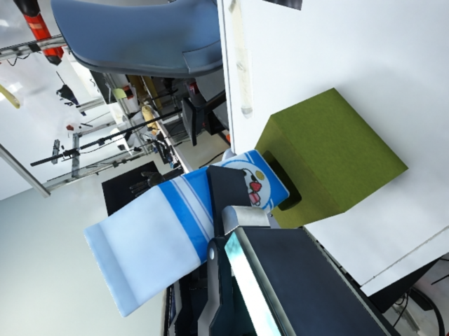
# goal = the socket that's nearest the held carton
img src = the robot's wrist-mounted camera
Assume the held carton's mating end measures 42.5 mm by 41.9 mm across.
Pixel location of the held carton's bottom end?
(257, 183)
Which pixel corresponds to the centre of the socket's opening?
(275, 182)
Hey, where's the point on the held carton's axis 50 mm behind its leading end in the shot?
(206, 212)
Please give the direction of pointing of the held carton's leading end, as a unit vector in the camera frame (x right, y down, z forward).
[0.69, -0.29, 0.66]
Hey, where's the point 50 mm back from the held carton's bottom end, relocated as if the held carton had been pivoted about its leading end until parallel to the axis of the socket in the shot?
(196, 216)
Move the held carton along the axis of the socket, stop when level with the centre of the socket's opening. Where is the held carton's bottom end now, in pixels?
(271, 176)
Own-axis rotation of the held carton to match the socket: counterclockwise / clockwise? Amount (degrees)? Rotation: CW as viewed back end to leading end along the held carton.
Counterclockwise, 1°
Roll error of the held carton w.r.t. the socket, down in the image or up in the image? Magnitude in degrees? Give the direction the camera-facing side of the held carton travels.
Down, 1°
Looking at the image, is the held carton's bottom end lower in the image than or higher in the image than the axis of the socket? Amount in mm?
Higher, 6 mm
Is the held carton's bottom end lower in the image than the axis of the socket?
No
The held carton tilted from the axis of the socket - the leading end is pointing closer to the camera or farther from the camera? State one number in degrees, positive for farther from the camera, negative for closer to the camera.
25
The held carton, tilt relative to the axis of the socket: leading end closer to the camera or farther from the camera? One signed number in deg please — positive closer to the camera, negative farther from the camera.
-25
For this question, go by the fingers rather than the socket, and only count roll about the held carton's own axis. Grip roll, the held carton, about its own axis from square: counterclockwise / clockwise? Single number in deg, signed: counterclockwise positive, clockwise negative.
-1
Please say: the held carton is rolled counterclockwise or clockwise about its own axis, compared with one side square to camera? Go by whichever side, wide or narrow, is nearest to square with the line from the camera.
Counterclockwise
